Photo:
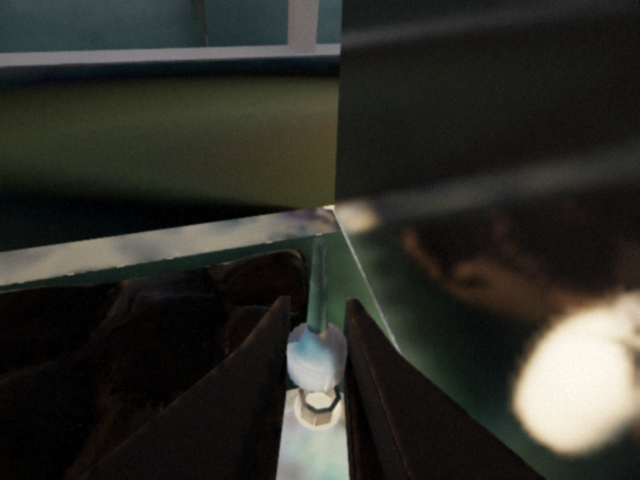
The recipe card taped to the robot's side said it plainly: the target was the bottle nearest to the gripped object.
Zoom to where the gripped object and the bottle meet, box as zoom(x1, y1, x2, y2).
zoom(200, 230, 430, 460)
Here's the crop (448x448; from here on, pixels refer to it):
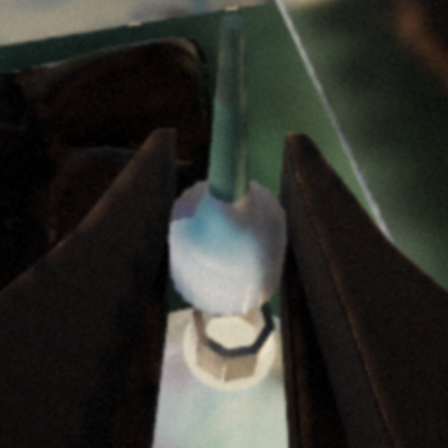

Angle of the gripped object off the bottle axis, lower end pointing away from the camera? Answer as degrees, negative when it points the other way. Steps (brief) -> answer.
If it were straight, the gripped object would be seen about 31° from end-on
It's seen about 30° from end-on
Its back end leans 31 - 30 = 1° toward the camera, so its lower end points away from the camera
Answer: +1

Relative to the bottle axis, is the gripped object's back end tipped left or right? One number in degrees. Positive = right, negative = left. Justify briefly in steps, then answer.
Lower end at (226, 263)
30 mm back along its center line: (229, 125)
If it were straight, that would be at (245, 124)
The difference has a component of 15.5 px left
At about 8.67 px/mm, that's 15.5 / 8.67 = 1.8 mm
Its back end leans asin(1.8 / 30) = 3° that way, so its lower end points right
Answer: -3

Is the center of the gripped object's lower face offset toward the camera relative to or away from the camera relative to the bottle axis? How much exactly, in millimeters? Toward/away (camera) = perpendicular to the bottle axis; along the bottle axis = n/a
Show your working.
Lower end at (226, 263), bottle at (233, 318)
Gap along the axis ≈ 12.3 mm
Pushed straight on, it lands at (220, 307)
Its miss has a component of 9.3 px away from the camera
Scale that way ≈ 6.26 px/mm
Offset = 9.3 / 6.26 = 1.5 mm
Answer: 1.5 mm away
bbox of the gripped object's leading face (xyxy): [168, 213, 285, 318]
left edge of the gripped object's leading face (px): (169, 255)
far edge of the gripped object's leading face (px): (234, 213)
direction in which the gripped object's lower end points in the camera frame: [-0.02, 0.73, 0.68]
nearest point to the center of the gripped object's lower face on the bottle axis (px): (240, 275)
